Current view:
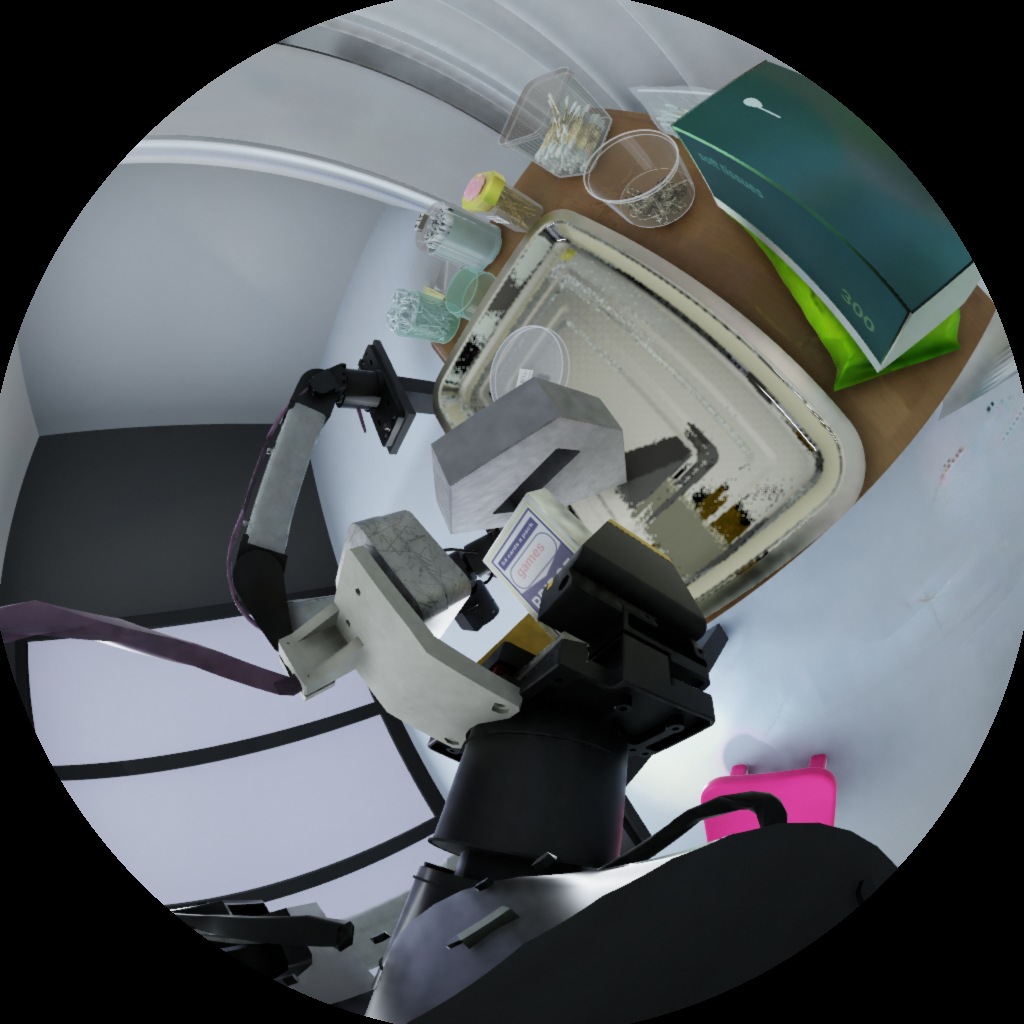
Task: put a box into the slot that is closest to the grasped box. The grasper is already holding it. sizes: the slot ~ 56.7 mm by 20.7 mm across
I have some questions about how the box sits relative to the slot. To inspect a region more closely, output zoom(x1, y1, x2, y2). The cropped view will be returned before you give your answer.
zoom(400, 400, 620, 620)
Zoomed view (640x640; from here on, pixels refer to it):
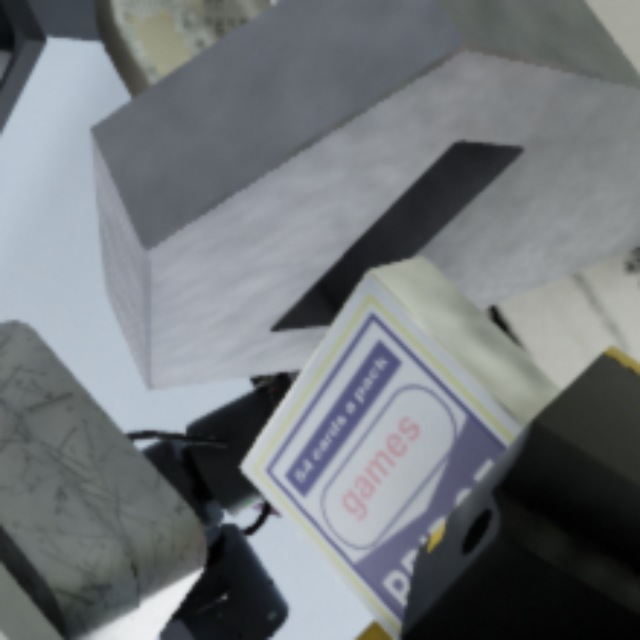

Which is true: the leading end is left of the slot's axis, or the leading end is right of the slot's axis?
Left

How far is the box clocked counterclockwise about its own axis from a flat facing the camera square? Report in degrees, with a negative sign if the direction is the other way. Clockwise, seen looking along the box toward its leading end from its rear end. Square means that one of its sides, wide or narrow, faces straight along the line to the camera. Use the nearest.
36

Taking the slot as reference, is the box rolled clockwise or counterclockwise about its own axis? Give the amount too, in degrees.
Clockwise, 1°

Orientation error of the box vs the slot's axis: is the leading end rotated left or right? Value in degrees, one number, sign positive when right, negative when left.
-16

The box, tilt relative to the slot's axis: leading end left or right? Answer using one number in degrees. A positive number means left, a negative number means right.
16

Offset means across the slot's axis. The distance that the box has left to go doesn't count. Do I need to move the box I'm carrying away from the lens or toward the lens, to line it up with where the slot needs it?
I need to move it toward the lens.

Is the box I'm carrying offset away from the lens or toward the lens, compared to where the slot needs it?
It's offset away from the lens.
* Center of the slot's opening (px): (392, 243)
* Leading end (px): (325, 364)
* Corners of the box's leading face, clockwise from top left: (365, 266), (423, 252), (293, 442), (235, 468)
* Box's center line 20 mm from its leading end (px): (394, 436)
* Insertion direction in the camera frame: [-0.43, -0.83, 0.34]
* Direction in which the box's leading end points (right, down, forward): [-0.65, -0.68, 0.34]
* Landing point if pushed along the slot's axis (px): (307, 328)
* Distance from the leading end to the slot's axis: 28.6 mm
